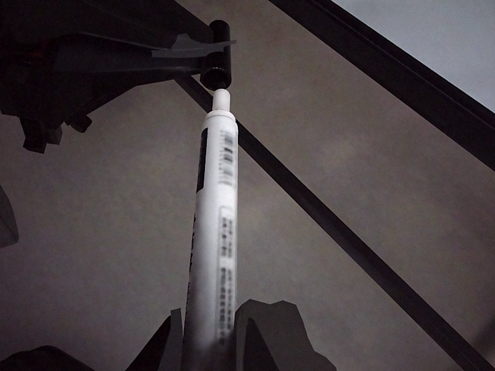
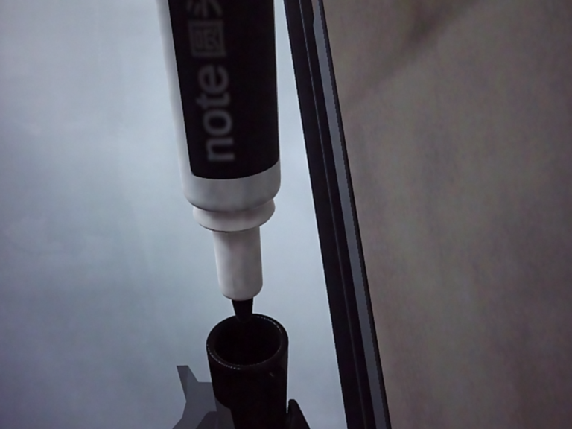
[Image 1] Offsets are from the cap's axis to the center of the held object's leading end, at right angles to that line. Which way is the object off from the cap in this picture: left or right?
right
